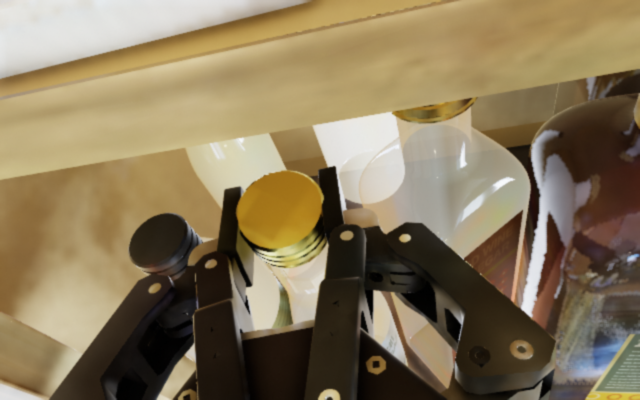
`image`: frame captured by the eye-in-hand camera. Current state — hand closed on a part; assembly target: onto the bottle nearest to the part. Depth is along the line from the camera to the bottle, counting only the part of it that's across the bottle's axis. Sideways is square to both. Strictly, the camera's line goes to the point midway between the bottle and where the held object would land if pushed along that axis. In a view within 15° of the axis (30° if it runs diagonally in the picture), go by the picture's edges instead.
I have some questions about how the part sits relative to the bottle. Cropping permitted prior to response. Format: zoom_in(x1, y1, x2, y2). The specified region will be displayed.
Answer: zoom_in(210, 140, 390, 320)
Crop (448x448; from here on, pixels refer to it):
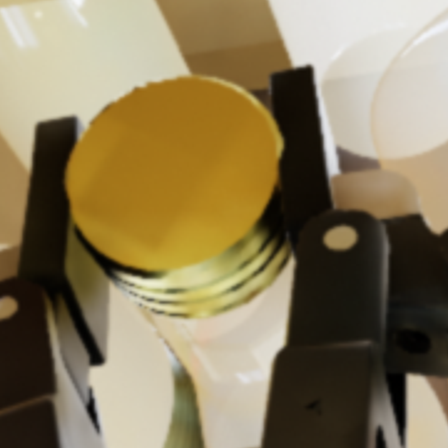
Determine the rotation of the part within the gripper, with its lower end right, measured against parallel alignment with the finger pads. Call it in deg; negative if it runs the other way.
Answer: 1
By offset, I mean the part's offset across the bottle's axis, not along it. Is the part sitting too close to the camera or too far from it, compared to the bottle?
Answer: Too close
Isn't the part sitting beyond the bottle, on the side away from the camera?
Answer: No
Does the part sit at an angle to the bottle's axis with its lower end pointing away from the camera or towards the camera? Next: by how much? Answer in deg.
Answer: away, 10 degrees
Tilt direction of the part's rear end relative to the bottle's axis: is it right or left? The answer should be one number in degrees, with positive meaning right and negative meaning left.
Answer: 0
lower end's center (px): [199, 219]
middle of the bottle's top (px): [234, 279]
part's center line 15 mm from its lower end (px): [176, 178]
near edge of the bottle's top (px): [273, 348]
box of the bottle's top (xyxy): [148, 204, 323, 360]
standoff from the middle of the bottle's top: 22.6 mm
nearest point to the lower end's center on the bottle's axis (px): [196, 209]
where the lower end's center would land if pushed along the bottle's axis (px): [238, 288]
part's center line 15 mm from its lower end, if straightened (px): [169, 166]
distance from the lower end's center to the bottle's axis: 2.0 mm
